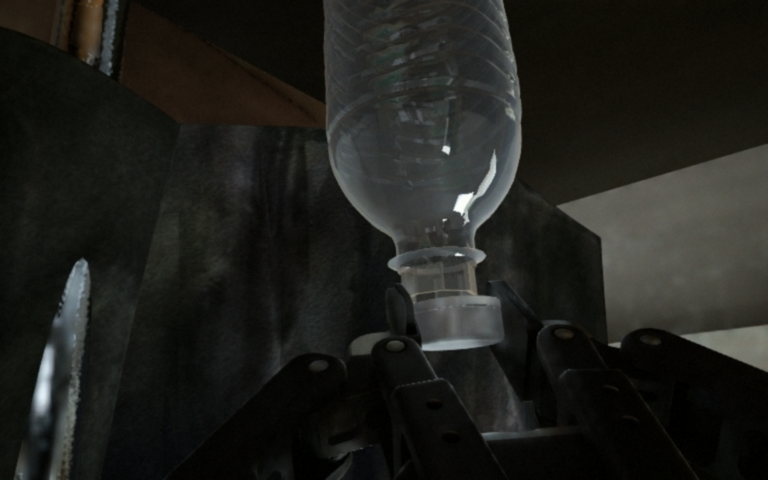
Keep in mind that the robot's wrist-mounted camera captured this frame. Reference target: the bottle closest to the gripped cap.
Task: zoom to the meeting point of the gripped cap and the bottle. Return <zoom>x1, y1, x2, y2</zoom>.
<zoom>340, 240, 520, 420</zoom>
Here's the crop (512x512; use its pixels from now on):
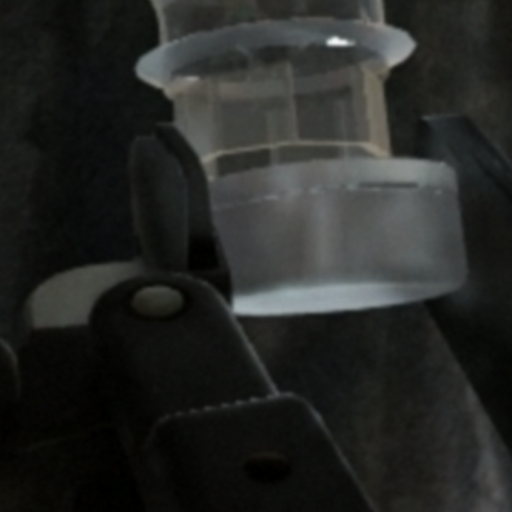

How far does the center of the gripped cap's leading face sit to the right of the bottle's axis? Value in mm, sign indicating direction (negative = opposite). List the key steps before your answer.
Leading end at (319, 185), bottle at (285, 163)
Gap along the axis ≈ 3.2 mm
Pushed straight on, it lands at (316, 155)
Its miss has a component of 31.4 px to the right
Scale that way ≈ 9.22 px/mm
Offset = 31.4 / 9.22 = 3.4 mm
So: 3.4

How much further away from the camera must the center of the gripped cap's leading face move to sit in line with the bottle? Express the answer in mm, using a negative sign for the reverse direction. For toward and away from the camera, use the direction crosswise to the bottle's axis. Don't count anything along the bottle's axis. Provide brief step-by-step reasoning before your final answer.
Leading end at (319, 185), bottle at (285, 163)
Gap along the axis ≈ 3.2 mm
Pushed straight on, it lands at (316, 155)
Its miss has a component of 5.0 px nearer to the camera
Scale that way ≈ 1.76 px/mm
Offset = 5.0 / 1.76 = 2.8 mm
So: 2.8

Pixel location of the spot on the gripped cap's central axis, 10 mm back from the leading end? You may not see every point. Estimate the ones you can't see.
(329, 278)

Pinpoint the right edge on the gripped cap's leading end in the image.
(454, 172)

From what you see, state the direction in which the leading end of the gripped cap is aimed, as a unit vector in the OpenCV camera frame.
[-0.07, -0.95, 0.31]

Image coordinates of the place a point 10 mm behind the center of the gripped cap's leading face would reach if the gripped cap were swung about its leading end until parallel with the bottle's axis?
(329, 278)

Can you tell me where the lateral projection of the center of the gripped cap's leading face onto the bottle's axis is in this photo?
(288, 192)

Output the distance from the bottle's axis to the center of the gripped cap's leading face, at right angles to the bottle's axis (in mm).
4.4
